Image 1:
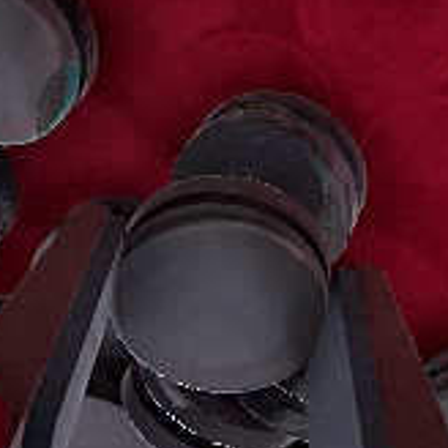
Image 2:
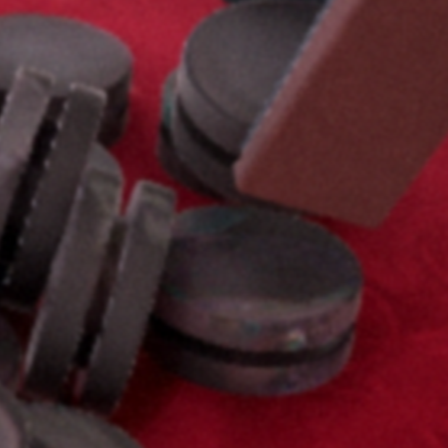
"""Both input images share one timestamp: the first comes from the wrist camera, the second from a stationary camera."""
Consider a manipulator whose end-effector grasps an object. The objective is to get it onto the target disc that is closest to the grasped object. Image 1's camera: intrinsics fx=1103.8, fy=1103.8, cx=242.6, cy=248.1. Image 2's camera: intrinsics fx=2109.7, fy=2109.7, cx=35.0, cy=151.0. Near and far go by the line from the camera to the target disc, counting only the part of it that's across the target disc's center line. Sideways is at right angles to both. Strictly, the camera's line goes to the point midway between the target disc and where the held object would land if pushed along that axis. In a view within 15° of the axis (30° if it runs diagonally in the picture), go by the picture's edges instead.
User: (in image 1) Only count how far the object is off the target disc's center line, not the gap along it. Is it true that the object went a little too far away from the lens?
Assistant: No
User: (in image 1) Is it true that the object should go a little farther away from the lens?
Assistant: Yes
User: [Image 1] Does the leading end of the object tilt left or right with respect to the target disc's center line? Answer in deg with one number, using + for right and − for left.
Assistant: -12
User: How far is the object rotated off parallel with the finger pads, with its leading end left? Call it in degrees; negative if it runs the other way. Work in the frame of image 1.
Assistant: -1
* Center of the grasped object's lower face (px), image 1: [225, 261]
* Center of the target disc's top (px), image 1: [258, 207]
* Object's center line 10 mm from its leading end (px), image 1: [218, 301]
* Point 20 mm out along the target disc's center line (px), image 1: [222, 269]
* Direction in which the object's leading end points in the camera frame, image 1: [0.10, -0.59, 0.80]
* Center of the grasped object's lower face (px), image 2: [285, 138]
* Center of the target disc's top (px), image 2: [251, 260]
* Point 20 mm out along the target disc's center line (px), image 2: [268, 140]
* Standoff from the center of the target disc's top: 20.6 mm
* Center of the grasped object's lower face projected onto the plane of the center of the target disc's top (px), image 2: [267, 262]
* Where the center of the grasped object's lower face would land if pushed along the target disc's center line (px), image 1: [263, 197]
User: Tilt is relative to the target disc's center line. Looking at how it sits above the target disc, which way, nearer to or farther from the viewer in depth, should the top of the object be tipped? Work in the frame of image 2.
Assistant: Away from the viewer
